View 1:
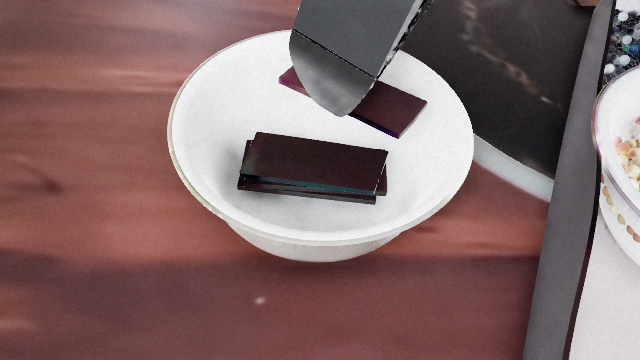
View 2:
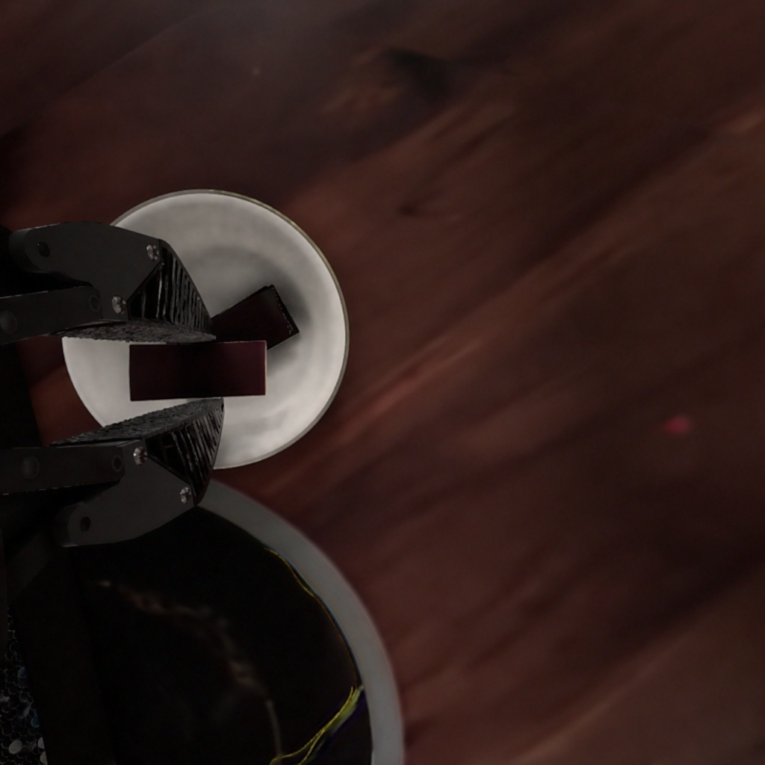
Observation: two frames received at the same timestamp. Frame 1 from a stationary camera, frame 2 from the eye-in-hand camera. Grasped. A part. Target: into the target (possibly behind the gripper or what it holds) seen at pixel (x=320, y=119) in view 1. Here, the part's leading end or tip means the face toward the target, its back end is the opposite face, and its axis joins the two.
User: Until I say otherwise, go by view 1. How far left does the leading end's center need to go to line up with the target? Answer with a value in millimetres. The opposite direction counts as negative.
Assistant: 10.3

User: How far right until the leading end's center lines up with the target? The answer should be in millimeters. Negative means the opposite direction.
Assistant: -10.3

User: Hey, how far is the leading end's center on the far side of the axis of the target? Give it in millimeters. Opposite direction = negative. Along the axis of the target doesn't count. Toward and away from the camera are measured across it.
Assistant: 11.9
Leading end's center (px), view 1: (351, 94)
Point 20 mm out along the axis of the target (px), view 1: (324, 76)
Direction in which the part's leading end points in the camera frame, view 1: [-0.07, 0.65, 0.76]
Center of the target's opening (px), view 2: (210, 331)
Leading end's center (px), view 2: (199, 370)
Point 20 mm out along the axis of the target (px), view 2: (198, 329)
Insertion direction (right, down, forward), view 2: [-0.12, -0.06, 0.99]
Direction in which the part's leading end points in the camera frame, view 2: [-0.11, -0.06, 0.99]
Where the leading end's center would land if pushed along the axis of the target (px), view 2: (201, 370)
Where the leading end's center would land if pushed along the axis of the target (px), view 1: (351, 100)
